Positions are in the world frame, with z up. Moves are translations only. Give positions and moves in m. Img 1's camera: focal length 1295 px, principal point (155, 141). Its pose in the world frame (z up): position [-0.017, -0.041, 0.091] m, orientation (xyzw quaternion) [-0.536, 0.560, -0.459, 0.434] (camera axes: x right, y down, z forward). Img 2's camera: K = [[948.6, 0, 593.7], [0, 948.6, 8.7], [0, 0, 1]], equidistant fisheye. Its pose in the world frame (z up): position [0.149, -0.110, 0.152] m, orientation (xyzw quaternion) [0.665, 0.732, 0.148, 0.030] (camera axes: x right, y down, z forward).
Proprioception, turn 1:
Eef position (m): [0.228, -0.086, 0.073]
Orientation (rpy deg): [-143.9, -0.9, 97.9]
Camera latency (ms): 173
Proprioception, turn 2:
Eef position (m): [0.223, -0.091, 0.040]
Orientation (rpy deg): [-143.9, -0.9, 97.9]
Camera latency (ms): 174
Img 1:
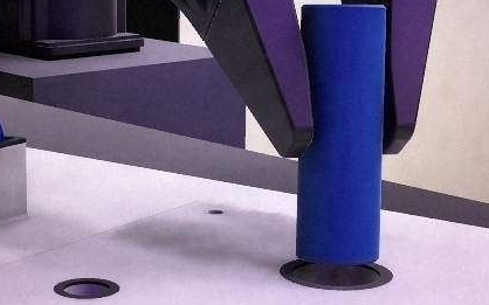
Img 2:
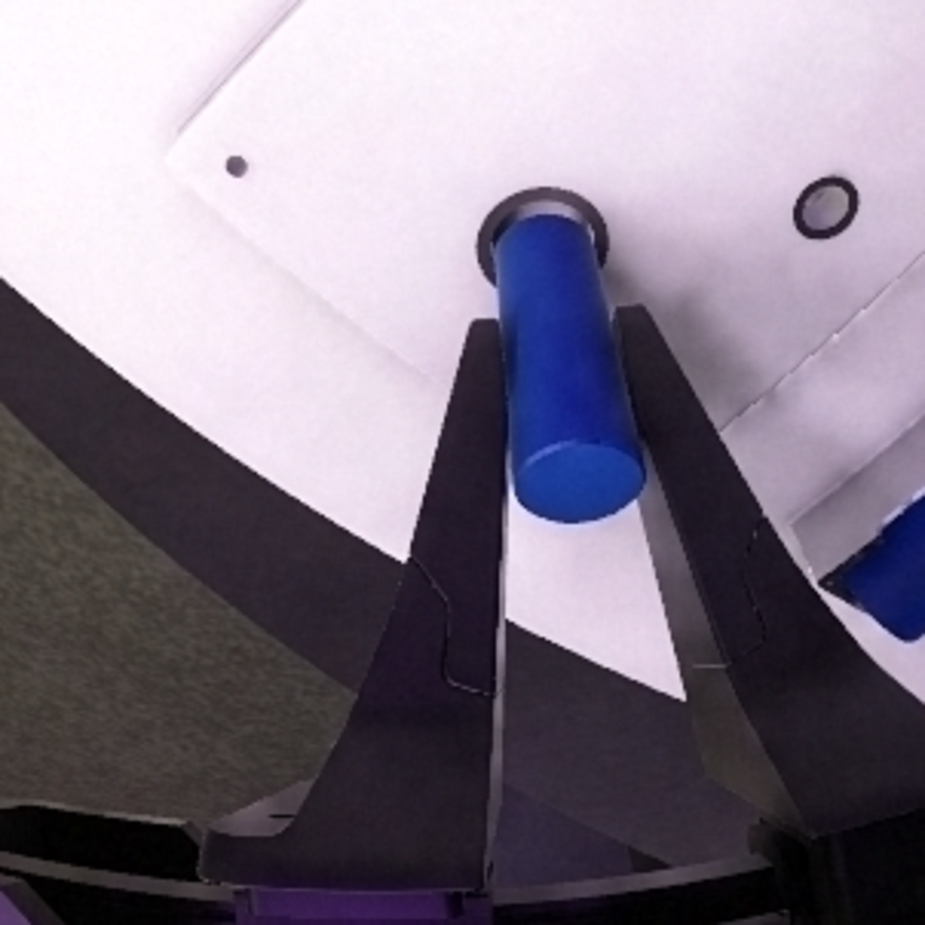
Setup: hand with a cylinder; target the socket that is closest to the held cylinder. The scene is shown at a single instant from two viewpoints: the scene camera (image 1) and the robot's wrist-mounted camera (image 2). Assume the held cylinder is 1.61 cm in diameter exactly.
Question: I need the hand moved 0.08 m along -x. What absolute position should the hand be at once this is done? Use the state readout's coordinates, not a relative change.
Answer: [0.143, -0.091, 0.040]

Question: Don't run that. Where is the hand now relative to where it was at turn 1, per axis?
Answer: [-0.005, -0.005, -0.033]

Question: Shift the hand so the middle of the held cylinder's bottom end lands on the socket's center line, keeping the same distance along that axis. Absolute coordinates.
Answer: [0.223, -0.091, 0.040]
